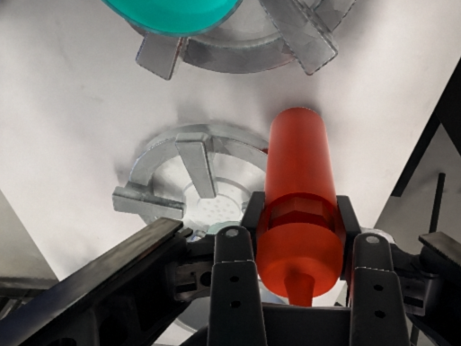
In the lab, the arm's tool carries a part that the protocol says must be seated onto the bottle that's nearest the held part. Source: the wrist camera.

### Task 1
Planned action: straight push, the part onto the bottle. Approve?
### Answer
Yes. It's lined up and straight, so guide it straight on.

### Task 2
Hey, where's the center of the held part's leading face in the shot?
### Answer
[298, 252]

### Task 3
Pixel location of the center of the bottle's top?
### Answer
[299, 234]

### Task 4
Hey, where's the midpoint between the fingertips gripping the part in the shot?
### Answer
[299, 210]

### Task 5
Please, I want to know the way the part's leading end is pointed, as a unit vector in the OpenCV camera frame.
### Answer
[0.04, -0.68, 0.74]

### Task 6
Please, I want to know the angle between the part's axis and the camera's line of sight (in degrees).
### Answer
52°

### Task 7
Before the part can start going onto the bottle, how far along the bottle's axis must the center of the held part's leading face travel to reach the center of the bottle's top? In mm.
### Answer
10.6 mm

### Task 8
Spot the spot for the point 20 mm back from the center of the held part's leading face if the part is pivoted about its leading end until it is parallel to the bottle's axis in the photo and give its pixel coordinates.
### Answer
[297, 298]

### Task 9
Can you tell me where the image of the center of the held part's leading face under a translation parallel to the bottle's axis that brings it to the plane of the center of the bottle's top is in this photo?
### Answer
[299, 232]
